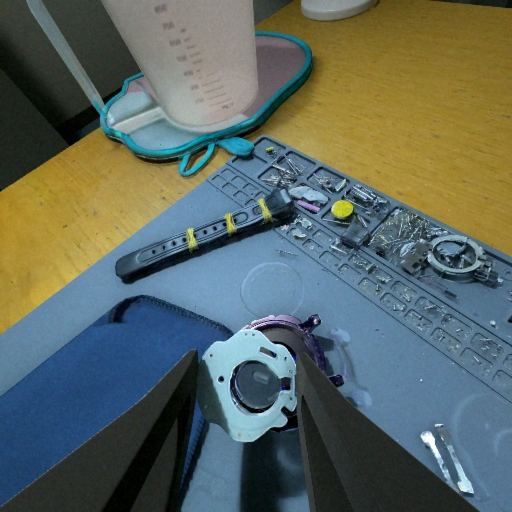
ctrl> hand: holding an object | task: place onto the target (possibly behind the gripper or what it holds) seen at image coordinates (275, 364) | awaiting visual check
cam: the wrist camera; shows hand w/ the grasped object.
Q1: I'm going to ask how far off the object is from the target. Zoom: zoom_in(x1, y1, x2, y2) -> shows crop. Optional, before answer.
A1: zoom_in(140, 292, 360, 512)
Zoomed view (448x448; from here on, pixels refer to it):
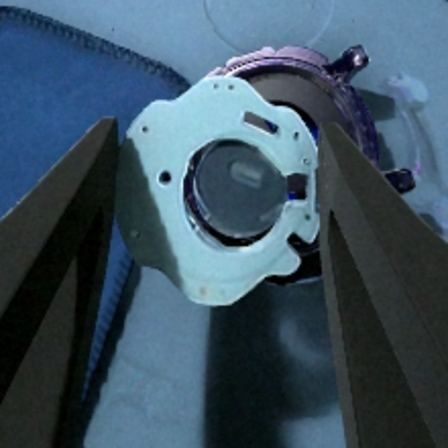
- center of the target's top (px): (275, 148)
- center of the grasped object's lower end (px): (218, 182)
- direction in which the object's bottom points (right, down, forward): [0.01, 0.29, 0.96]
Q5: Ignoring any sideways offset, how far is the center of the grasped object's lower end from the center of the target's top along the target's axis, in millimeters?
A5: Unclear when looking along the axis: about 21 to 37 mm. A look from the side would settle it.
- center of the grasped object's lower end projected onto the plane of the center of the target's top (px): (246, 199)
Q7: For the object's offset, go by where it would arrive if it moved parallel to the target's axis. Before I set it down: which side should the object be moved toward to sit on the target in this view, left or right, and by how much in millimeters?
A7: Right, 7.4 millimeters
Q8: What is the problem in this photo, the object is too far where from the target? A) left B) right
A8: A
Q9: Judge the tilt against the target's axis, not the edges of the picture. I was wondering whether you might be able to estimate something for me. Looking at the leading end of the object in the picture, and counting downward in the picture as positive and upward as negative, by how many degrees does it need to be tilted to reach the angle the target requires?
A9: +14°
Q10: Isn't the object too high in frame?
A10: No
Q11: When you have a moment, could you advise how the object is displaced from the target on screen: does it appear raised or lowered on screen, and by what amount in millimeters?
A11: Lowered, 11.4 mm
